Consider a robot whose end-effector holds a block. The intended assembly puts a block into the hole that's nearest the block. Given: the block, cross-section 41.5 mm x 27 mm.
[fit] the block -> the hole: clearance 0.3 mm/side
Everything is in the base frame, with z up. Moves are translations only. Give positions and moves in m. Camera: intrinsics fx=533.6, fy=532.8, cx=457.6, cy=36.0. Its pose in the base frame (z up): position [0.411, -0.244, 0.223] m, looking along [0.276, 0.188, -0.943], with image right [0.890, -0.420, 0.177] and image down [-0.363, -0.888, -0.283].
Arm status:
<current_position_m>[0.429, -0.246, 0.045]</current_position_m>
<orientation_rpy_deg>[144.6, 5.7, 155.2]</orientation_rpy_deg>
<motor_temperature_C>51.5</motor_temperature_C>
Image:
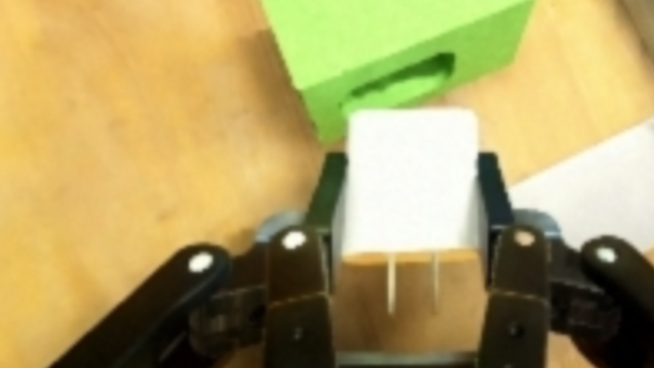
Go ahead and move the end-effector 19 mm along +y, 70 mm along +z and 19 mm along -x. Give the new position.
[0.410, -0.227, 0.115]
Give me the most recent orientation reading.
[144.6, 5.7, 155.2]
